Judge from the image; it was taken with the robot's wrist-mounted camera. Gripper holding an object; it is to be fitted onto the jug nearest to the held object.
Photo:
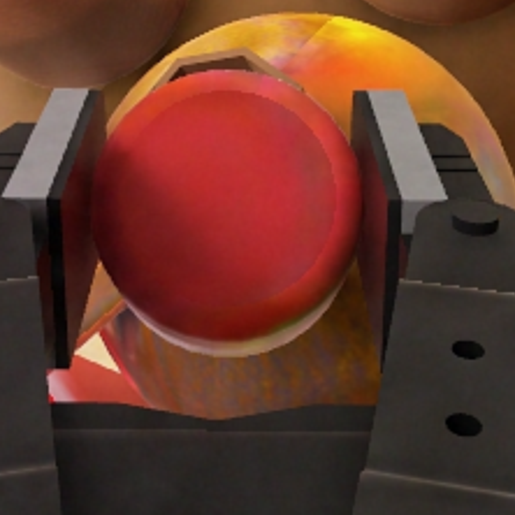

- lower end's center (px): [228, 229]
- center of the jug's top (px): [218, 134]
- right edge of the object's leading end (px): [352, 228]
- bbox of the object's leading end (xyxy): [105, 112, 350, 357]
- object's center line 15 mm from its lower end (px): [227, 206]
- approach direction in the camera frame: [0.24, 0.39, 0.89]
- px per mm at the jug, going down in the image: 6.1
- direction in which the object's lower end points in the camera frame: [0.02, 0.39, 0.92]
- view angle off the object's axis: 12°
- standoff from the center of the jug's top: 7.1 mm
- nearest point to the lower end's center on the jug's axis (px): [207, 121]
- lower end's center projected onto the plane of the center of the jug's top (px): [239, 239]
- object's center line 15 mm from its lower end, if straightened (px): [203, 205]
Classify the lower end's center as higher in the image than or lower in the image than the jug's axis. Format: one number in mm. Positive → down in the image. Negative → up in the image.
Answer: 16.6
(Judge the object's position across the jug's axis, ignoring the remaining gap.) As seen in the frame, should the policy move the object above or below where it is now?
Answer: Above
